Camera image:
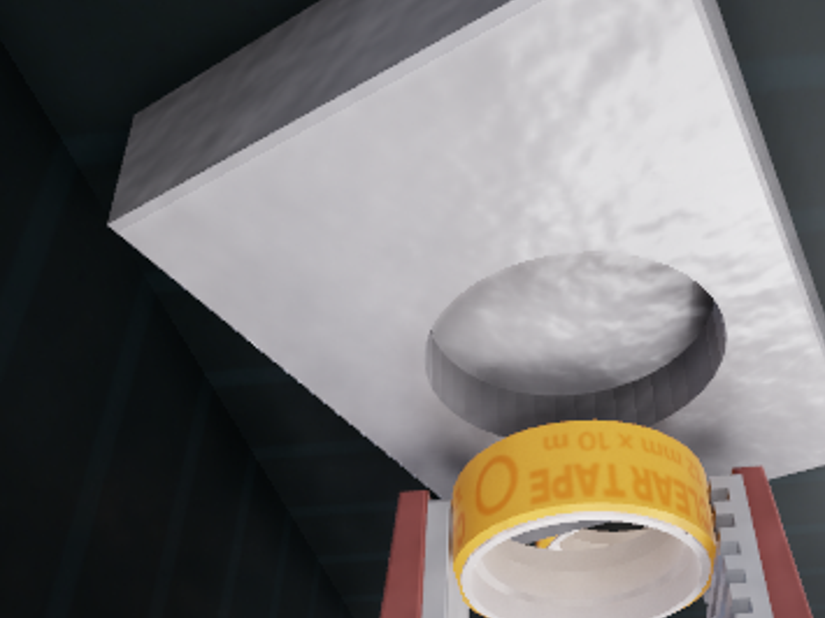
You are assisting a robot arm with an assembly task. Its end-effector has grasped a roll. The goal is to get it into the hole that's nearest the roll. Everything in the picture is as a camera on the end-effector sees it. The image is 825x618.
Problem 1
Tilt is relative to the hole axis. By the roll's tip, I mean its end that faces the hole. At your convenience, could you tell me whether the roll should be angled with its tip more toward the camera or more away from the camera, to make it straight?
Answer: Toward
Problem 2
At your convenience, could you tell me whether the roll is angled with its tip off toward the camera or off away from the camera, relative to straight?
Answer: Away
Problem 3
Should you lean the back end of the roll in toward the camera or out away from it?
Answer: away
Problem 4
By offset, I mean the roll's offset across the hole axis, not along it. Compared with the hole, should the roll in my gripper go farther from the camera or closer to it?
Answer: It should go closer to the camera.
